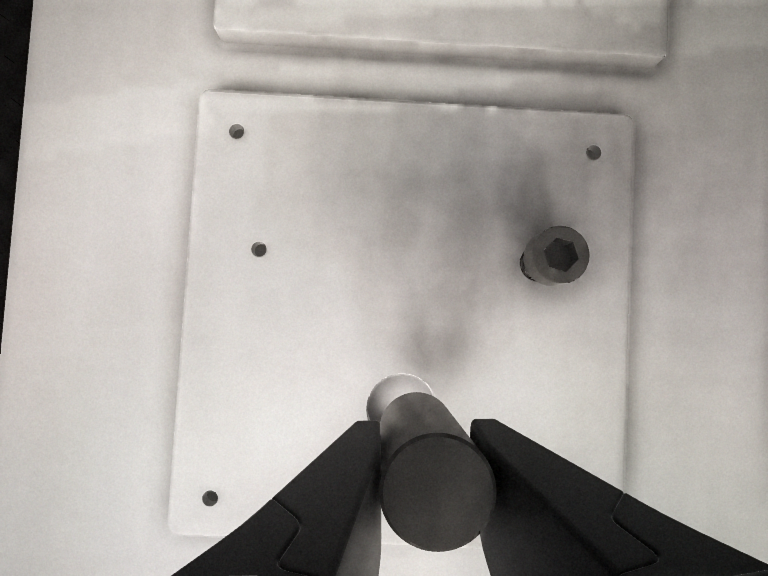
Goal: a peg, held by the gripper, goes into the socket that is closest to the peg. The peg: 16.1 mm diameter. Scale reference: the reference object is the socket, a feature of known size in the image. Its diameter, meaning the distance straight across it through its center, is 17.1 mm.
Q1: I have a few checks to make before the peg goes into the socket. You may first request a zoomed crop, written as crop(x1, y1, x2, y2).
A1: crop(330, 310, 530, 510)
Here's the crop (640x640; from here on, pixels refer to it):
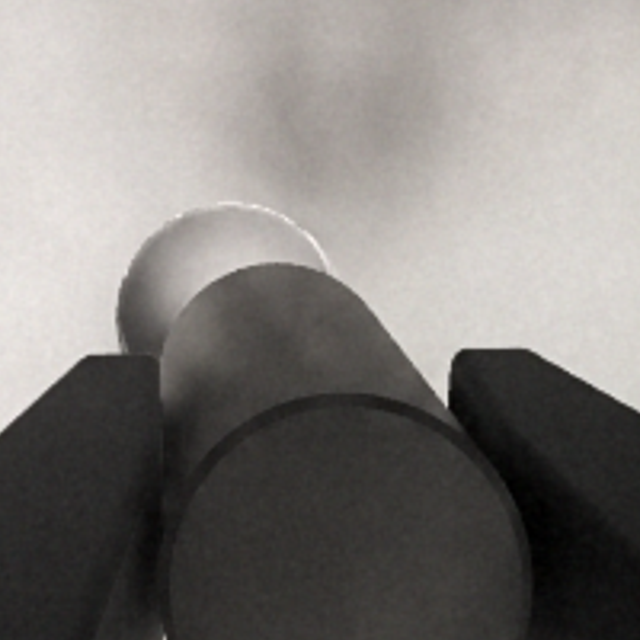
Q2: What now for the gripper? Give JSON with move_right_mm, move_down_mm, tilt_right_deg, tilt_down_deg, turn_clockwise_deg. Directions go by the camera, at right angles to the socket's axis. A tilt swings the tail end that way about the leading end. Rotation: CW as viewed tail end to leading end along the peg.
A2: {"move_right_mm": -2.3, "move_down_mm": -2.0, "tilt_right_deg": 1, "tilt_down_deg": 0, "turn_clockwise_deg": 0}
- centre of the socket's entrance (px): (230, 317)
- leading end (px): (276, 381)
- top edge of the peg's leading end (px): (276, 261)
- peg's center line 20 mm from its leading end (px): (297, 442)
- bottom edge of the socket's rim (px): (230, 432)
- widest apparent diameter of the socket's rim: 228 px
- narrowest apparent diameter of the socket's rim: 223 px
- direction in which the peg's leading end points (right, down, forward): [-0.01, 0.06, 1.00]
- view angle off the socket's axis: 8°
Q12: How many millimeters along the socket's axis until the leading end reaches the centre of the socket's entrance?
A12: Unclear when looking along the axis: about 10 to 26 mm. A look from the side would help.
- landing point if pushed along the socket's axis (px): (260, 343)
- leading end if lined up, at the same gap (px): (242, 351)
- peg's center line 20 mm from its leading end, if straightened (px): (302, 440)
